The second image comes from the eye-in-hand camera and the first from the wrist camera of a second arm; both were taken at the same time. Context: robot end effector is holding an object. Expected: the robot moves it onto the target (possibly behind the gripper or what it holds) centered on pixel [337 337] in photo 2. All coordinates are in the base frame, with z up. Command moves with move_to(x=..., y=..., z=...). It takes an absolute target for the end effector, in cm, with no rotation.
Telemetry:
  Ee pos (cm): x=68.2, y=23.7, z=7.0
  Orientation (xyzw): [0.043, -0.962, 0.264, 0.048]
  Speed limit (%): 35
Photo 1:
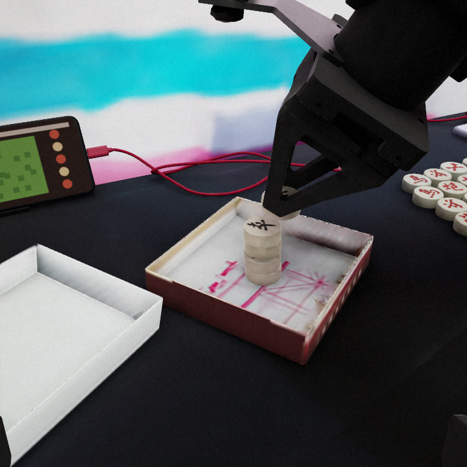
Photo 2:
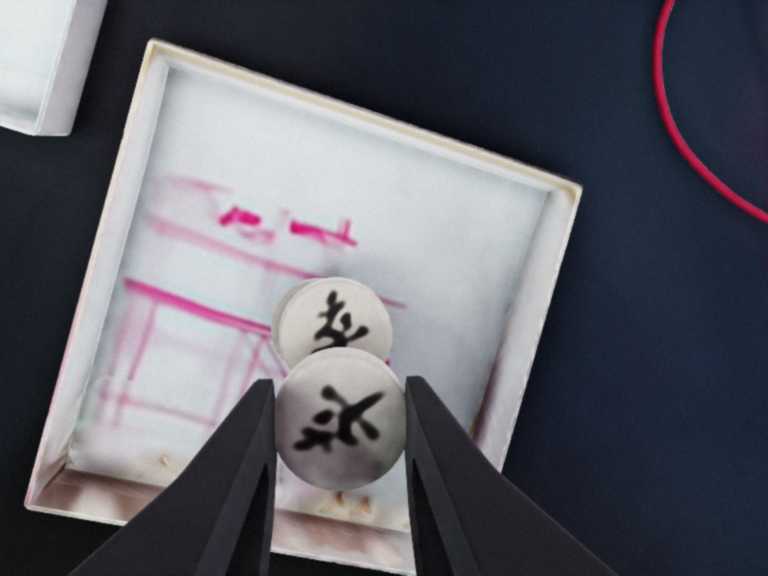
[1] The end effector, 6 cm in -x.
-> move_to(x=62.2, y=23.7, z=7.0)
